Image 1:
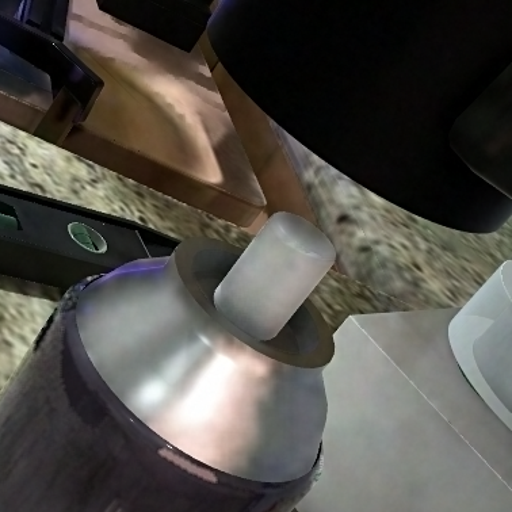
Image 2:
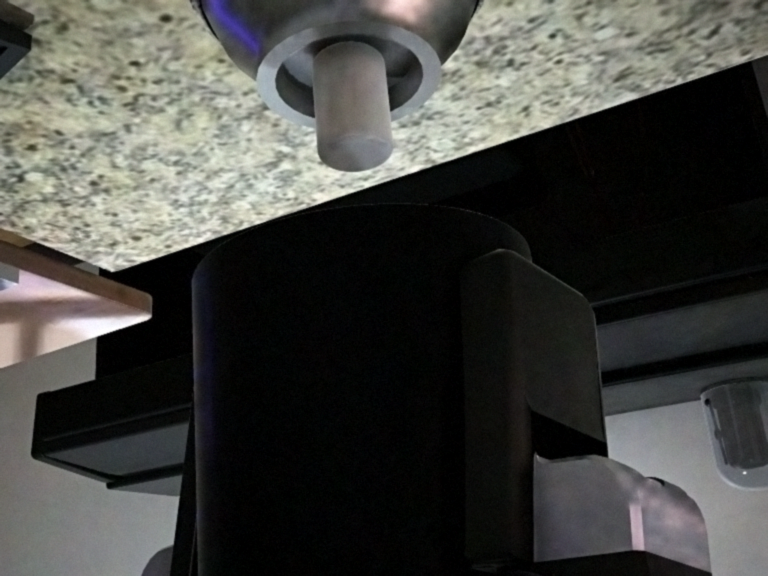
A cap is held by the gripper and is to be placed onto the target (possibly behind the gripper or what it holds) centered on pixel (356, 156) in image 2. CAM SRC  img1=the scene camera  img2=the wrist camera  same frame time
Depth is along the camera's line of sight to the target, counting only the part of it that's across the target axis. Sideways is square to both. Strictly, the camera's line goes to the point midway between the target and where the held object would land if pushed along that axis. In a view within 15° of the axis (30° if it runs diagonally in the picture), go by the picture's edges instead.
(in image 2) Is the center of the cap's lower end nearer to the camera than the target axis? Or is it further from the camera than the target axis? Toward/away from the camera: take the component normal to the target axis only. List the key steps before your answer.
Image 2: leading end at (362, 278), target at (356, 156)
Image 1: leading end at (355, 117), target at (307, 233)
Let g be the gap along the axis, d the offset away from image 2's camera, and s the offset to the right in image 2
s ≈ -0.6 mm
In image 2 it looks 18.5 mm out along the axis: 0.87 g + 0.5 d = 18.5
In image 1 it looks -4.7 mm across the axis (right is positive): -1.0 d + 0.08 s = -4.7
Solving: g = 18.6 mm, d = 4.7 mm
=> further
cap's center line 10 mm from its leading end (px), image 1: (397, 61)
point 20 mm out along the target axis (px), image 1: (387, 129)
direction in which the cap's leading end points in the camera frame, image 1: [-0.48, 0.73, 0.48]
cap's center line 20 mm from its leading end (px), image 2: (375, 406)
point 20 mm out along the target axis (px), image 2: (366, 275)
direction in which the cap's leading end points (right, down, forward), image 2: [-0.10, -0.93, 0.35]
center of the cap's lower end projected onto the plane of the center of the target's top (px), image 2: (353, 171)
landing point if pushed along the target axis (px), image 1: (282, 214)
